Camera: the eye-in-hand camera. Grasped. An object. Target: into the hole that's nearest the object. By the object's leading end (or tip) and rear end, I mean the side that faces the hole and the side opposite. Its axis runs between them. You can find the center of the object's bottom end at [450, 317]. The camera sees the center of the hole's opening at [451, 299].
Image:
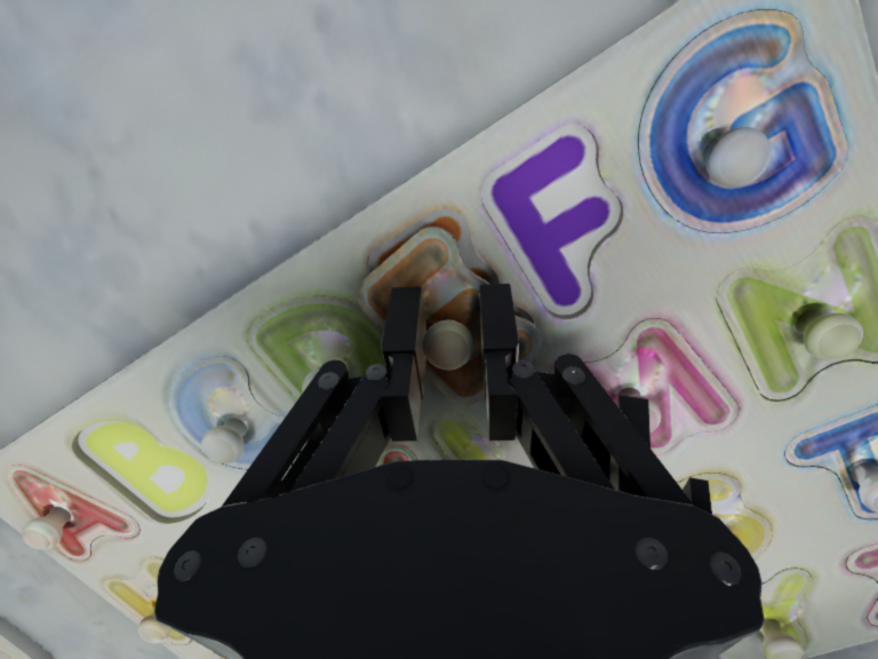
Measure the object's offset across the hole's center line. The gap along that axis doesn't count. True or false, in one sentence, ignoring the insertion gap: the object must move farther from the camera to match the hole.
False, it must not move farther from the camera.
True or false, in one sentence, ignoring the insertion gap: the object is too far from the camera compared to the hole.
True, it is too far from the camera.
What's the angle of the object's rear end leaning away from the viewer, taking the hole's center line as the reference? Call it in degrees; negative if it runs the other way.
-7.1
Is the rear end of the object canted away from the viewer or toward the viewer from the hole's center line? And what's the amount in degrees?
Toward, 7.1°
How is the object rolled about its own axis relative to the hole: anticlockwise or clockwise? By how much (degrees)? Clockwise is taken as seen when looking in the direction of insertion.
Anticlockwise, 8.2°
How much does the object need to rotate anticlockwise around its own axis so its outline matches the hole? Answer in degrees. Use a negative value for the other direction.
-8.2
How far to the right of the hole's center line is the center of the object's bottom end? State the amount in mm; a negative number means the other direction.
0.4
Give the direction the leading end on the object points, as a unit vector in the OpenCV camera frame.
[0.06, -0.32, 0.95]
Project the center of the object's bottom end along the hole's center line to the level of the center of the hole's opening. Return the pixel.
[451, 308]
